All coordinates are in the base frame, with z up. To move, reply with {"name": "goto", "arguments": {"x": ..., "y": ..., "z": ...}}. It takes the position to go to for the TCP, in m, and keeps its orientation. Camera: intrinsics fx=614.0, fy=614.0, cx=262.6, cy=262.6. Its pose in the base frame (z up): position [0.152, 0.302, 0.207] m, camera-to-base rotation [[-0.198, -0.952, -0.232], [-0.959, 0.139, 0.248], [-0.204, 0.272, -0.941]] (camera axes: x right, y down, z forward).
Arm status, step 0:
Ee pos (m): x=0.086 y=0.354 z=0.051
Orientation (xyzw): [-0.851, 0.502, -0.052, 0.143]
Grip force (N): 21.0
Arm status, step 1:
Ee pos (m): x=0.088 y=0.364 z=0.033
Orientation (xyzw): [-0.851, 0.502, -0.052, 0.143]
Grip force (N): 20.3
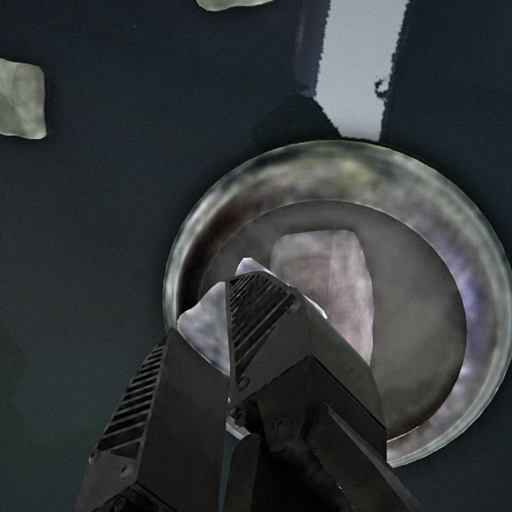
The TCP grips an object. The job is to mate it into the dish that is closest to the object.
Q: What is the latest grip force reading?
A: 20.3 N

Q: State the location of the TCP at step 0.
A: x=0.086 y=0.354 z=0.051

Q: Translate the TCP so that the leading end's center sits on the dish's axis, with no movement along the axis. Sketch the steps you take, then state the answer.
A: Now at x=0.088 y=0.364 z=0.033
Move by x=-0.008 y=-0.028 z=0.000
x: 0.088 - 0.008 = 0.080
y: 0.364 - 0.028 = 0.336
z: 0.033 + 0.000 = 0.033
Final answer: {"name": "goto", "arguments": {"x": 0.080, "y": 0.336, "z": 0.033}}
